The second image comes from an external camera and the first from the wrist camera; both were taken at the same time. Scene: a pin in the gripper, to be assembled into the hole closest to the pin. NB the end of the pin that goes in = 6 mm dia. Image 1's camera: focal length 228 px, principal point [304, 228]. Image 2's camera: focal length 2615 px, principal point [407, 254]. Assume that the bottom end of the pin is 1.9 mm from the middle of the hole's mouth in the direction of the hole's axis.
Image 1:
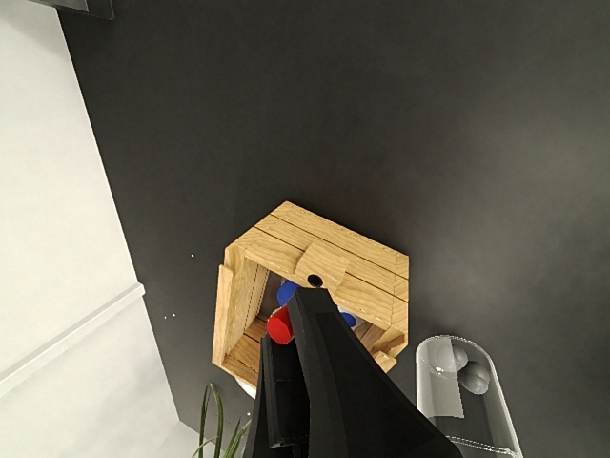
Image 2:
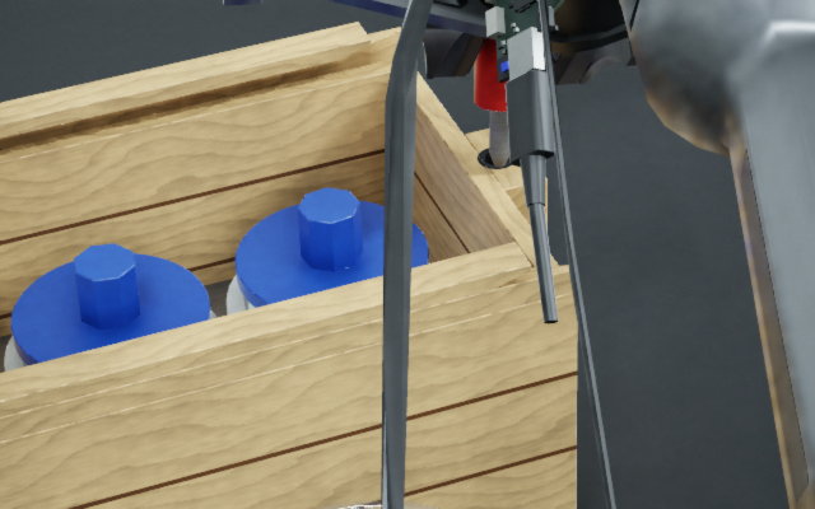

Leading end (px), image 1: [322, 289]
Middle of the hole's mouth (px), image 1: [315, 281]
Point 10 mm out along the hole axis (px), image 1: [309, 291]
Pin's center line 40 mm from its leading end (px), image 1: [285, 324]
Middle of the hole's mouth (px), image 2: [497, 158]
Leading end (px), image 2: [499, 165]
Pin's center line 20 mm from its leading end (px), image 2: [501, 96]
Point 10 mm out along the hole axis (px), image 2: [496, 128]
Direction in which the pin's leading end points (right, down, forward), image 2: [-0.01, 0.93, 0.36]
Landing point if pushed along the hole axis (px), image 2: [499, 171]
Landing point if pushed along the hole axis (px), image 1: [322, 287]
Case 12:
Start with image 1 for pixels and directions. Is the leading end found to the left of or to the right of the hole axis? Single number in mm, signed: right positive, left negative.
6
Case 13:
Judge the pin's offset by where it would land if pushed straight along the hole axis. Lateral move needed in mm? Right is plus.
-6 mm
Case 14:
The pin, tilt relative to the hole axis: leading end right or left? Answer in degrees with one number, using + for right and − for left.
13
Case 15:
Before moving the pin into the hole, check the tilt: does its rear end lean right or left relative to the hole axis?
Left
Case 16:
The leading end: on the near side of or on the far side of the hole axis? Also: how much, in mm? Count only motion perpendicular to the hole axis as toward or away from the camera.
Far side, 2 mm
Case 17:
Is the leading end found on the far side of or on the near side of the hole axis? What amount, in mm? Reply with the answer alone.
Far side, 2 mm
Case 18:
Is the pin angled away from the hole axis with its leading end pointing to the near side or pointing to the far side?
Far side
